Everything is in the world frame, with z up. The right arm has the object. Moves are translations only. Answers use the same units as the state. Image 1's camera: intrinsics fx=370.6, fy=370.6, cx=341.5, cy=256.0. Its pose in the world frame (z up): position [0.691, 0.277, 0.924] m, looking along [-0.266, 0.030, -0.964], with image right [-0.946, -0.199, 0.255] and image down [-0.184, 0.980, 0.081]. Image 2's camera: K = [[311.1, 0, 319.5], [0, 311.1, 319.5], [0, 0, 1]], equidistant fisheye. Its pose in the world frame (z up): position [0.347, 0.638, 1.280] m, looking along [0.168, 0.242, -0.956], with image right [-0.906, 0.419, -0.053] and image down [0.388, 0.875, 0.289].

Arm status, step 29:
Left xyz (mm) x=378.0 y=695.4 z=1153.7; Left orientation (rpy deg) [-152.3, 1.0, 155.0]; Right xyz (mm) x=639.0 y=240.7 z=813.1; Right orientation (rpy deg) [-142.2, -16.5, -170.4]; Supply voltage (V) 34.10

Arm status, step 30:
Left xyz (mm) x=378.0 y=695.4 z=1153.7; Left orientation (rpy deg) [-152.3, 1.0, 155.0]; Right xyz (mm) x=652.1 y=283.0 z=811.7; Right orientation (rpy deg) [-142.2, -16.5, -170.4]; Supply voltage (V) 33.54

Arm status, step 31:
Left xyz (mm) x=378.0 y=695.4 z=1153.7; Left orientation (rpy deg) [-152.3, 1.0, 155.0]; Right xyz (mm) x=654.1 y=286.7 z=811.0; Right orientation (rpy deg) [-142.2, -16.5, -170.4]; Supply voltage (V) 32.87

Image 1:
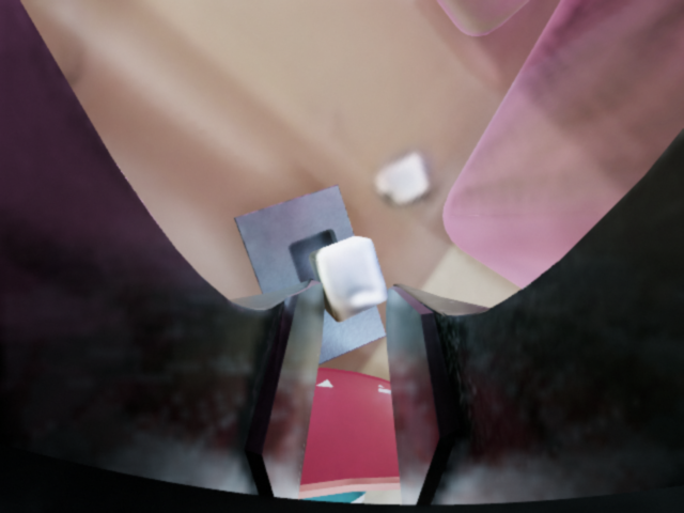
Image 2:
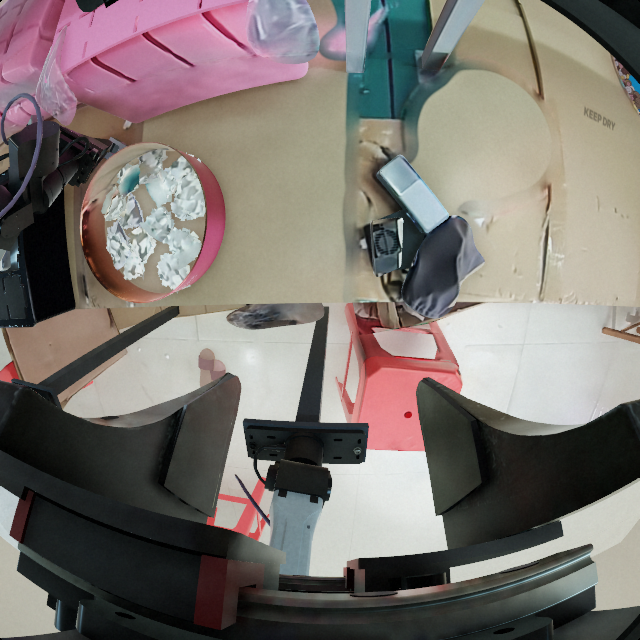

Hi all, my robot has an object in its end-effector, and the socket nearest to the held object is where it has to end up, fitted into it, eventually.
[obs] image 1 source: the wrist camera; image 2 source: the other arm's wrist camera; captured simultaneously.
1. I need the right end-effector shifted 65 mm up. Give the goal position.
x=654.1 y=286.7 z=876.0
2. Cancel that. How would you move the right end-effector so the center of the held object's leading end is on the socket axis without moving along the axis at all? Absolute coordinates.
x=657.8 y=285.7 z=811.0
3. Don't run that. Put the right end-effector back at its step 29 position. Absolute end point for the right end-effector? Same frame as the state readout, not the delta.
x=639.0 y=240.7 z=813.1
